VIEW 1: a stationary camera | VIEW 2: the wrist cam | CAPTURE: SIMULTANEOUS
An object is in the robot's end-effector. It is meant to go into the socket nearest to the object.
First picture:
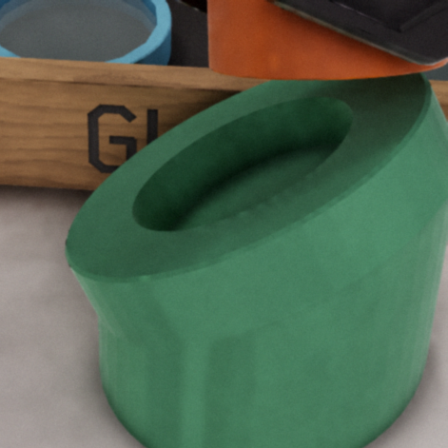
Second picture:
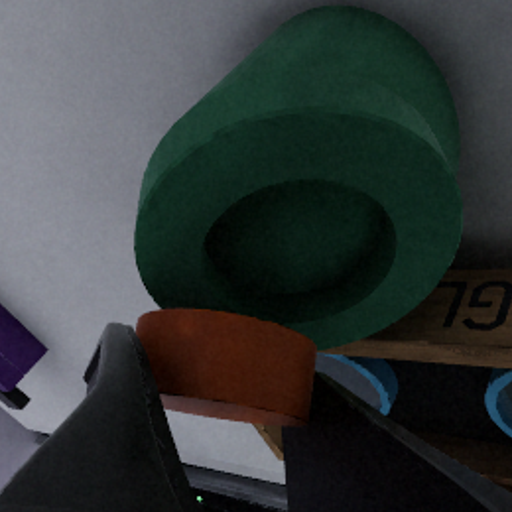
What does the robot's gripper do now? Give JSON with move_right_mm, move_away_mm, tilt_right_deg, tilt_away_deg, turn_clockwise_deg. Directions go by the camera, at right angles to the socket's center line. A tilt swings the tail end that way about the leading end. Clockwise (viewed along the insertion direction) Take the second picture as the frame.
{"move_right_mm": 15.2, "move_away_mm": -10.8, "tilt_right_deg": 13, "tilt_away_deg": -23, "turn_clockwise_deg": 0}
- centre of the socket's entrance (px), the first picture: (240, 161)
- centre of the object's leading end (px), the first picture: (327, 63)
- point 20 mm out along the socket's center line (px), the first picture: (184, 52)
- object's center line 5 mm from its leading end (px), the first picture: (327, 30)
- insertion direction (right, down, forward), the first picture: [0.46, 0.82, 0.35]
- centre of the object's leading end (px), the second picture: (227, 336)
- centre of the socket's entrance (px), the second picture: (298, 261)
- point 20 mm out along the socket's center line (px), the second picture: (310, 344)
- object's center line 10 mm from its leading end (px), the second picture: (219, 385)
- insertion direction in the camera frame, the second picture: [-0.06, -0.79, 0.62]
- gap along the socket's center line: 9 mm
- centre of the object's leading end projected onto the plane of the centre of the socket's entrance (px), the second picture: (227, 304)
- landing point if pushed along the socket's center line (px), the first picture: (350, 111)
